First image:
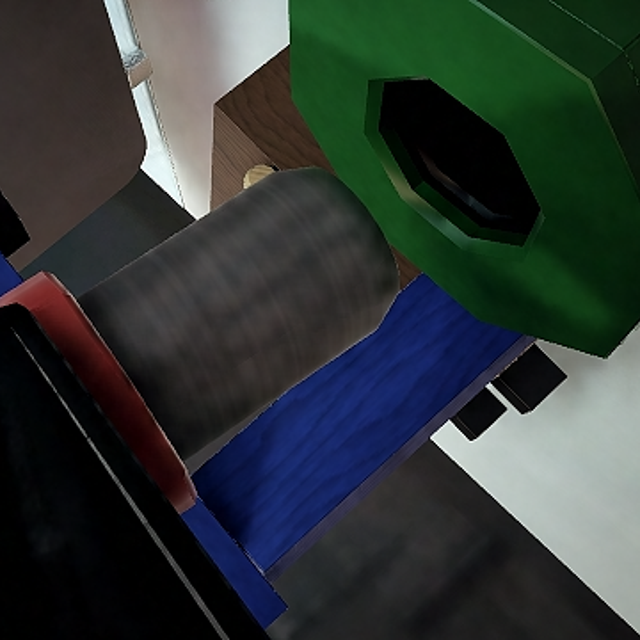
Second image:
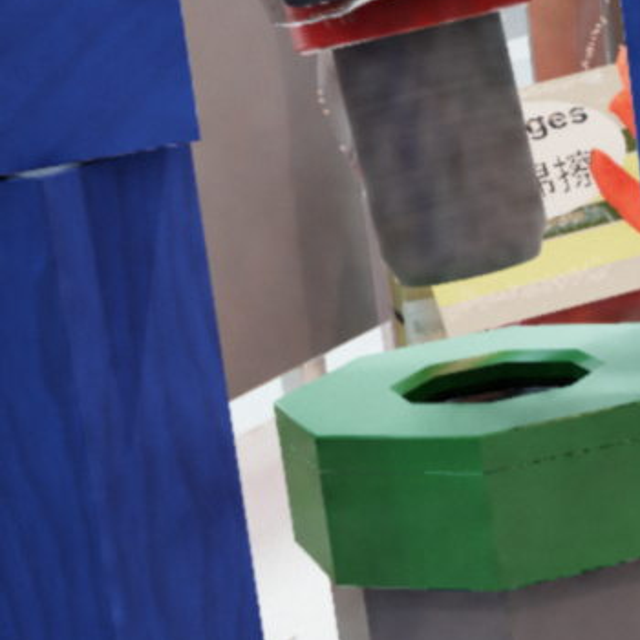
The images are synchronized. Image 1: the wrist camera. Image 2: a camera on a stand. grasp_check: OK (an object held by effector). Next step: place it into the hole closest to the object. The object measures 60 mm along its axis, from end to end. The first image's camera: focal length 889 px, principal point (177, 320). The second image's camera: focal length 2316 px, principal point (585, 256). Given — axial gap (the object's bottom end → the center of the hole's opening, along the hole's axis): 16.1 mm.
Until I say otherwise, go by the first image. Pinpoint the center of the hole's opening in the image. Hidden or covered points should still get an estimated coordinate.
(446, 170)
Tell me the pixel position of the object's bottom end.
(350, 233)
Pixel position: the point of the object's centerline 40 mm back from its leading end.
(98, 400)
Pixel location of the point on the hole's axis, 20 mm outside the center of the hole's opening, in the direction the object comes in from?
(339, 262)
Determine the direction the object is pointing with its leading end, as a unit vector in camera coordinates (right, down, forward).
[0.83, -0.55, 0.13]
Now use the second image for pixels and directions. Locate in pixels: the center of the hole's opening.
(495, 377)
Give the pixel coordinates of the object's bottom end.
(471, 270)
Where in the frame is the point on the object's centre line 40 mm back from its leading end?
(408, 2)
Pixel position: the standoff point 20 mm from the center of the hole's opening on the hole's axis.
(478, 244)
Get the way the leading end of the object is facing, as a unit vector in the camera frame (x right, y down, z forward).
[0.22, 0.97, 0.11]
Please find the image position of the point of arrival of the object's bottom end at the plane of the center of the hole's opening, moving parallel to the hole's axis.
(485, 376)
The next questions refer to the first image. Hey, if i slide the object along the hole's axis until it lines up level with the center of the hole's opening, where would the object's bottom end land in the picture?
(435, 160)
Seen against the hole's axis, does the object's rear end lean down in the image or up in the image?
Up
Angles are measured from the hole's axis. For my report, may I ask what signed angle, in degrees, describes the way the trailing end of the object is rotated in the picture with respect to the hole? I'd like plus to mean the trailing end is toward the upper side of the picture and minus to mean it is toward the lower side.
+7°
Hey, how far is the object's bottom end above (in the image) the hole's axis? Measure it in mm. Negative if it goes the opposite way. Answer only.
2.0
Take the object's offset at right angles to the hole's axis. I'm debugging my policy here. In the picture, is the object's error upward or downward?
Upward
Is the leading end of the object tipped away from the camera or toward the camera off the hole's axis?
Toward
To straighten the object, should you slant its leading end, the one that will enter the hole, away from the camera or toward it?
away
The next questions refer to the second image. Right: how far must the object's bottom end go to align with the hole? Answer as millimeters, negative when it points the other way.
1.5
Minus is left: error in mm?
-1.5 mm
